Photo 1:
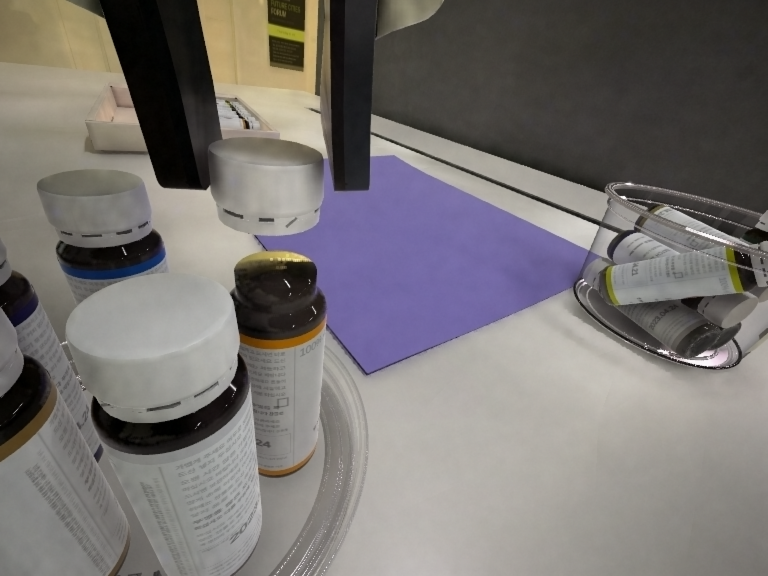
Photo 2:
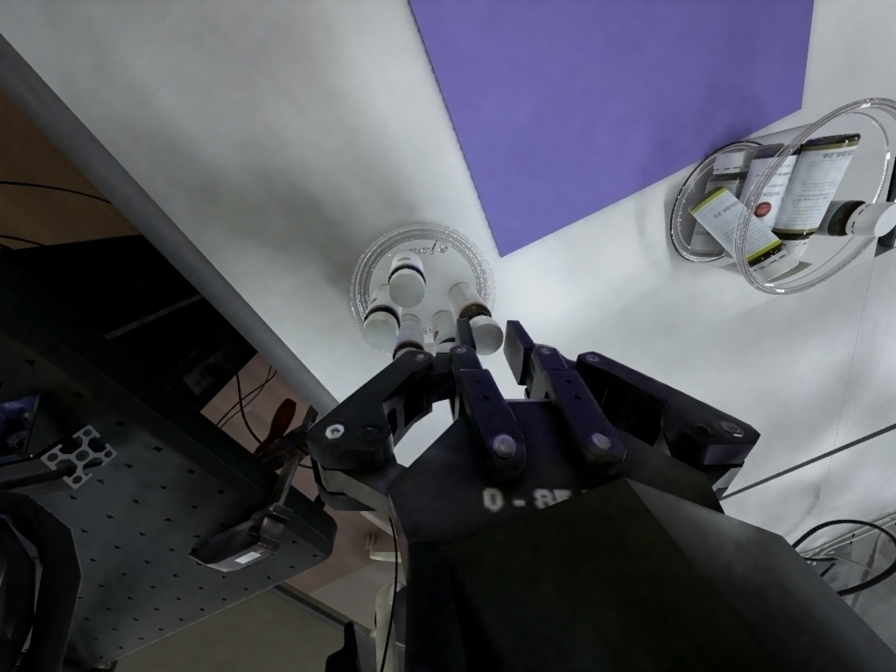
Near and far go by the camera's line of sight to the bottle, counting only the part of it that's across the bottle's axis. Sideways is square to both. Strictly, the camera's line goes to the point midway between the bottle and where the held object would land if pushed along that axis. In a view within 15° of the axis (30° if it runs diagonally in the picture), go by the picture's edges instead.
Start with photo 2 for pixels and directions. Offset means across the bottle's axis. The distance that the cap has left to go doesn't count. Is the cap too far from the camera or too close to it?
Too close to the camera, by 2 mm.

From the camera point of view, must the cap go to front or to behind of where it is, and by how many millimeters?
To behind, 2 mm

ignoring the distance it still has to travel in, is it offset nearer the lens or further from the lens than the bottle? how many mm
nearer the lens, 2 mm
